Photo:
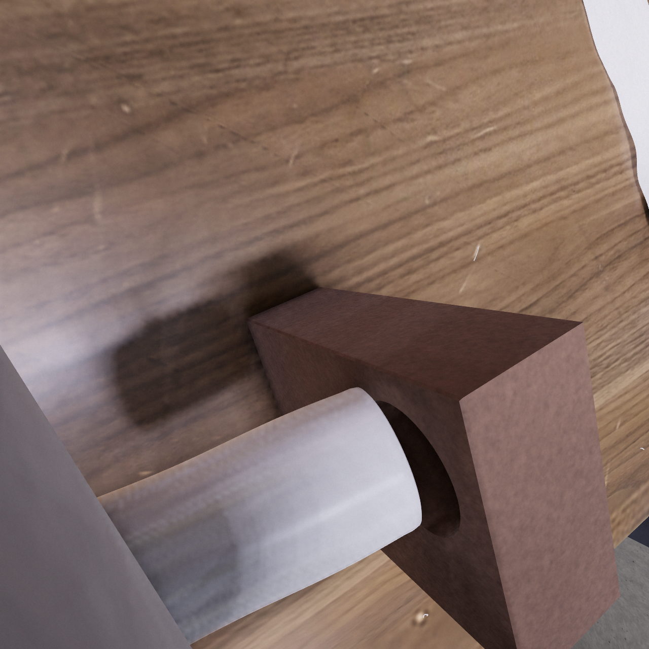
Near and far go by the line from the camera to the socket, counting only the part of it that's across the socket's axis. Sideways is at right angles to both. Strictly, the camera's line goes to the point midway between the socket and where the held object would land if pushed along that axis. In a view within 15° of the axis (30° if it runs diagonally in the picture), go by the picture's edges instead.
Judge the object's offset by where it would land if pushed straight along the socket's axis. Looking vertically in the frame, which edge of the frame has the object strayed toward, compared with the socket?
The top edge
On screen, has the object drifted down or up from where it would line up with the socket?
Up
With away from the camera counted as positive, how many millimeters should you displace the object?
4.2 mm
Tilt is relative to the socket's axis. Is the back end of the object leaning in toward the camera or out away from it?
away
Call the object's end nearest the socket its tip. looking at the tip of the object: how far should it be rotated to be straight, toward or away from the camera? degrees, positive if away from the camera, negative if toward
+9°
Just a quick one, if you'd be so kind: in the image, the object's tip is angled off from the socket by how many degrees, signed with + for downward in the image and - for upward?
+7°
